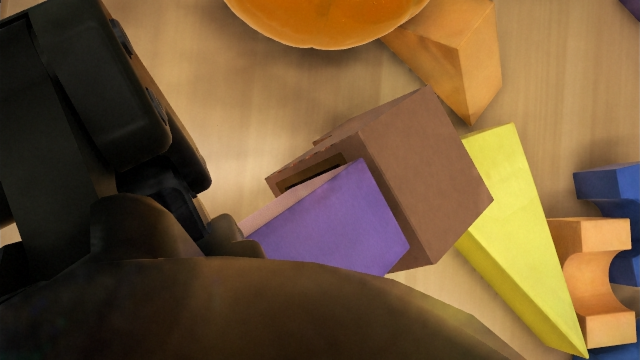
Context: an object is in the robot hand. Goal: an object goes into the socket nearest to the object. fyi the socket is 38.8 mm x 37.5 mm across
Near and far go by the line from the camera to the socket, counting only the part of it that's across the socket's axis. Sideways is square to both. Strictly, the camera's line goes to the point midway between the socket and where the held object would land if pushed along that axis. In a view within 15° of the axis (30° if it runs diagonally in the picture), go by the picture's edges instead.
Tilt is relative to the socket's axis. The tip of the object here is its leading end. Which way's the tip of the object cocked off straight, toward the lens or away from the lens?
Away
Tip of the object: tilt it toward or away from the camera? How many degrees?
Toward, 7°
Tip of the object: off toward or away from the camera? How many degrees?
Away, 7°
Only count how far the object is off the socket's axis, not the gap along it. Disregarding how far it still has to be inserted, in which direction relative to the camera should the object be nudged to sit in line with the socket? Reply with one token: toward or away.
away
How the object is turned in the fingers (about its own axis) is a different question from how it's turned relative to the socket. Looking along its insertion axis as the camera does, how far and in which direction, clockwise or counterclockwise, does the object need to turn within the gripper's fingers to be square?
It needs to turn 2° clockwise in the fingers.
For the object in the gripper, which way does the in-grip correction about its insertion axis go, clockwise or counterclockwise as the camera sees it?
clockwise
